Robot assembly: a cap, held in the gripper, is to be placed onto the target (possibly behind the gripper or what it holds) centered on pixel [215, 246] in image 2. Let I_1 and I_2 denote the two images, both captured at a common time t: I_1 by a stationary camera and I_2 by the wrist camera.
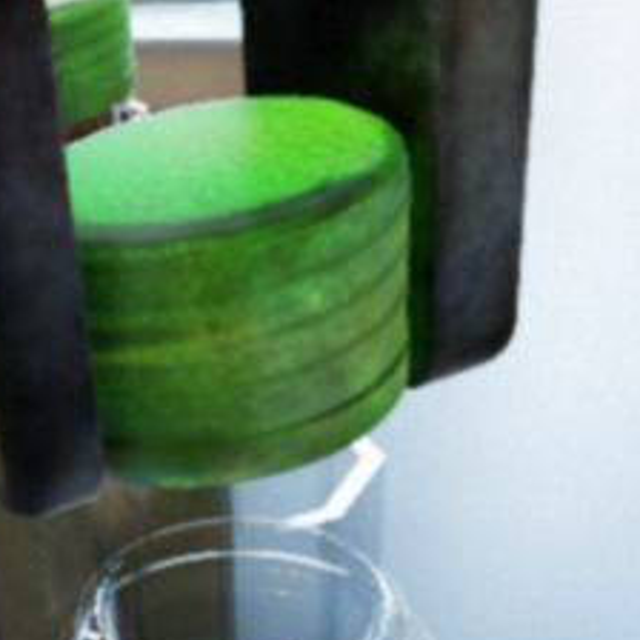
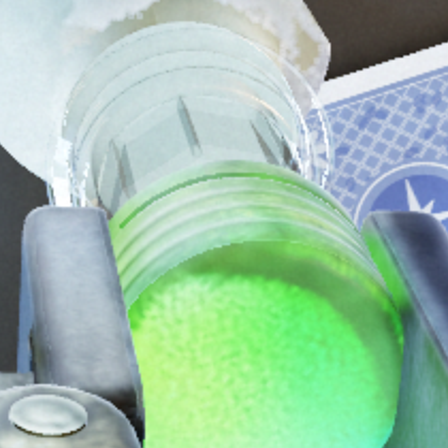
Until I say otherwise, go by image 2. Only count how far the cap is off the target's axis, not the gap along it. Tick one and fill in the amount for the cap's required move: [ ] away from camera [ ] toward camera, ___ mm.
Toward camera, 2.0 mm

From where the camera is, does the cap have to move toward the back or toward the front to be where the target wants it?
front
